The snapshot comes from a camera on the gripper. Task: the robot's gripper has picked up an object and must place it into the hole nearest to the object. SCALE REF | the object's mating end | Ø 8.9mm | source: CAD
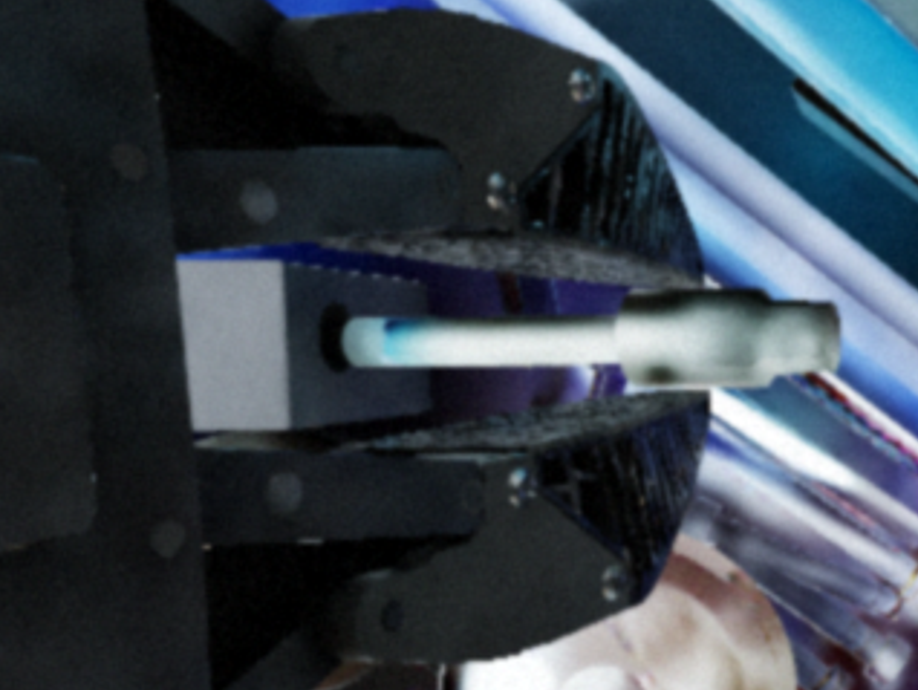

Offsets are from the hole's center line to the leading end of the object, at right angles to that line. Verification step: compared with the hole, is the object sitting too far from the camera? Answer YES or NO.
NO
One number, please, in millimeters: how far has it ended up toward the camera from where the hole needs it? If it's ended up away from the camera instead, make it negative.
+2.5 mm
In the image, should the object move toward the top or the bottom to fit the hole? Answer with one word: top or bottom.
top
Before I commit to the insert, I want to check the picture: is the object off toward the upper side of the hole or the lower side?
It's off toward the lower side in the picture.
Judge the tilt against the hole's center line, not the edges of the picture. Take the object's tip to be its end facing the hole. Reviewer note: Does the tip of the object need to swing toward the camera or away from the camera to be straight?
The tip needs to swing 11° toward the camera.
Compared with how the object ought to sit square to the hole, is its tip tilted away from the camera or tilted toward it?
Away from the camera
